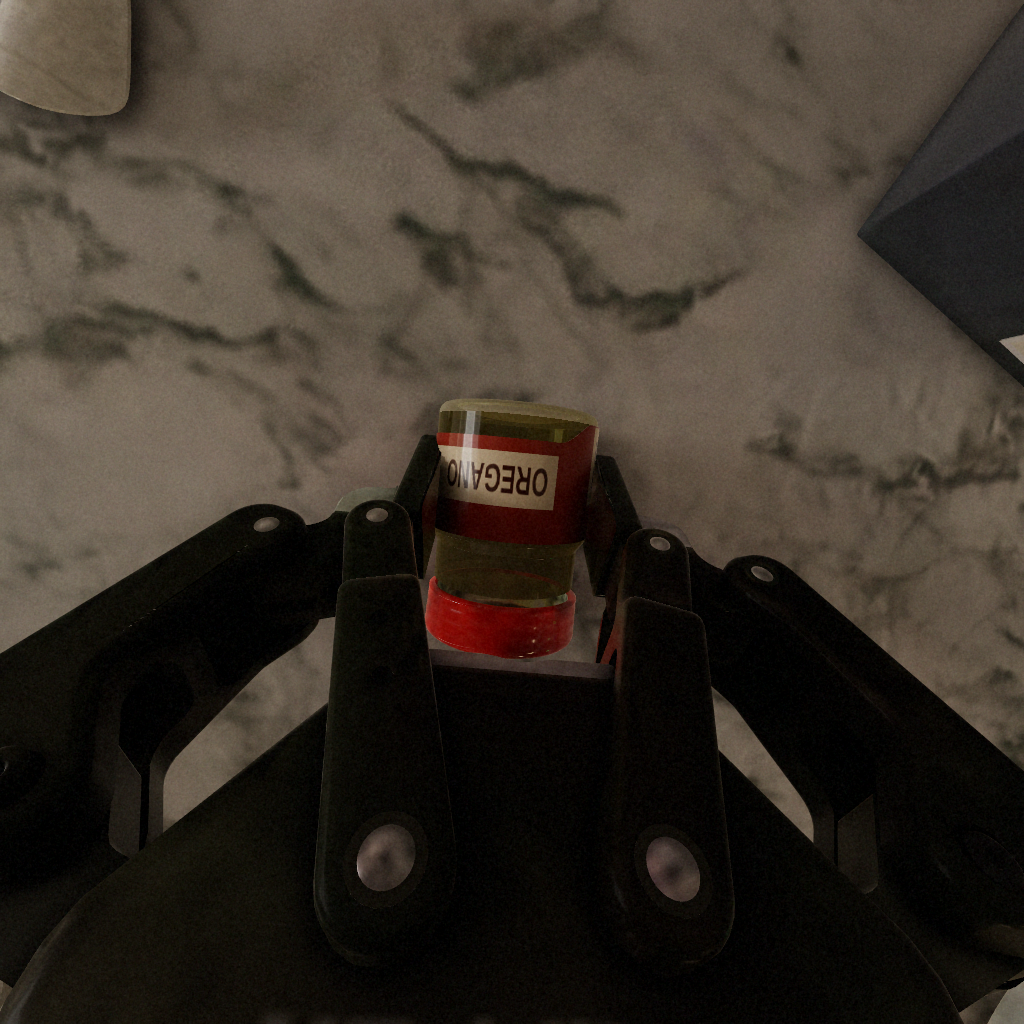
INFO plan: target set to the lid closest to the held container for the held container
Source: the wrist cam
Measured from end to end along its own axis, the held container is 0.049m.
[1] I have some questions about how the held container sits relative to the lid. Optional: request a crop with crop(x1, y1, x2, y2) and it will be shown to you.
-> crop(330, 340, 640, 650)
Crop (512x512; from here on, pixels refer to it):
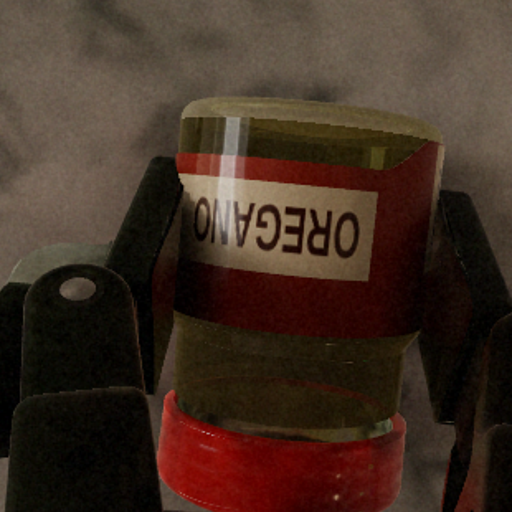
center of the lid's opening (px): (286, 405)
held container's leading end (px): (286, 391)
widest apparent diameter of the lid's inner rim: 226 px
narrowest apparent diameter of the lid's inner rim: 62 px
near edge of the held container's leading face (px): (282, 428)
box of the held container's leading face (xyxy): [172, 362, 399, 430]
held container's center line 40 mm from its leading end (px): (307, 165)
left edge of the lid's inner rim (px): (174, 393)
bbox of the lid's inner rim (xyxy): [172, 377, 397, 443]
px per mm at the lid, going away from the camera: 1.5
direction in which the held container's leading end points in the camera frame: [-0.09, 0.99, 0.13]
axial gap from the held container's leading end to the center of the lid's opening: 3.1 mm
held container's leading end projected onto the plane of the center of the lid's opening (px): (284, 408)
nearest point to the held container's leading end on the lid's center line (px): (288, 388)
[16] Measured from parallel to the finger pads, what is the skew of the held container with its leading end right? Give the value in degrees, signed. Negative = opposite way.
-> 1
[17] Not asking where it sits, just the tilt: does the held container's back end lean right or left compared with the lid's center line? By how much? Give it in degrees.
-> left, 1°
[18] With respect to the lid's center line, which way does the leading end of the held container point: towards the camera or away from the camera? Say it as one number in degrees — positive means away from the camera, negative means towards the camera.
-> 1
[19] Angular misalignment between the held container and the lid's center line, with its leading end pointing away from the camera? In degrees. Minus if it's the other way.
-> 1
